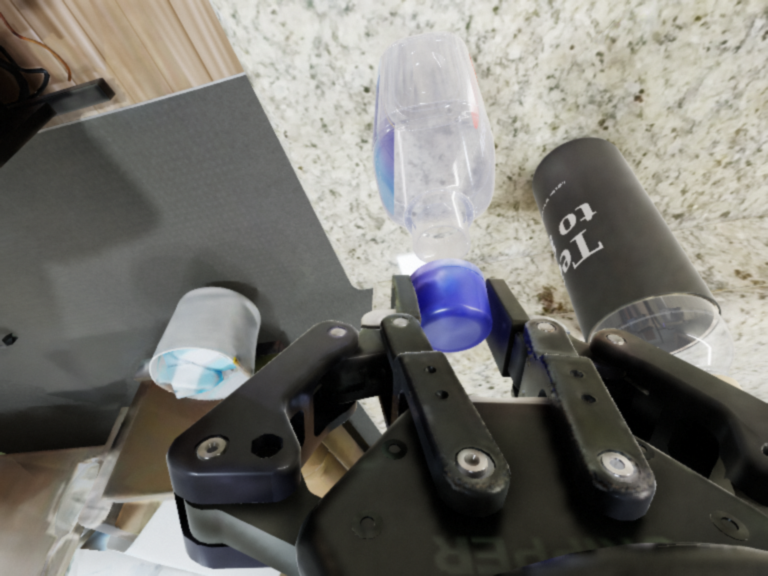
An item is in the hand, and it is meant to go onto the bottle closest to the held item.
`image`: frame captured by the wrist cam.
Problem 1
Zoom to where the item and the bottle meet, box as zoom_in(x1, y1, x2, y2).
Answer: zoom_in(330, 200, 540, 410)
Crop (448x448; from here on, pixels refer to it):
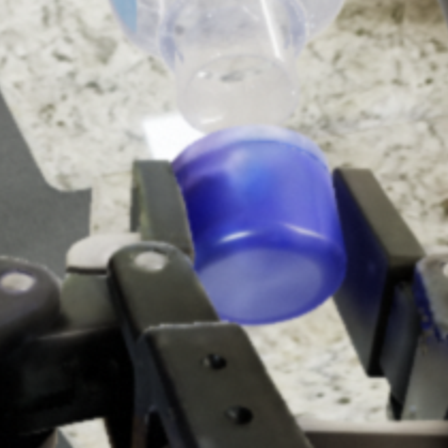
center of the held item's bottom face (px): (246,181)
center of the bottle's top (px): (238,96)
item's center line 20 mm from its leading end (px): (257,269)
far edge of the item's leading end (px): (251,231)
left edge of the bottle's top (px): (176,103)
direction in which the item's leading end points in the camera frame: [-0.01, -0.76, 0.65]
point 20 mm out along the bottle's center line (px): (245,168)
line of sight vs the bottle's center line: 43 degrees
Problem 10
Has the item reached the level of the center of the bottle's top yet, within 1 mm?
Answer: no
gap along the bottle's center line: 24.7 mm
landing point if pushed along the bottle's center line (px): (236,91)
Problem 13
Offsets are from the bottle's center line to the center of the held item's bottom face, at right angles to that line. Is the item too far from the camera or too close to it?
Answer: Too close to the camera, by 1.7 mm.
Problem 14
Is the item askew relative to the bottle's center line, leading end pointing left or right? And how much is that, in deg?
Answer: left, 1 degree
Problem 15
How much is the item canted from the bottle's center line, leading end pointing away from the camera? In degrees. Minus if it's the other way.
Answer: -1
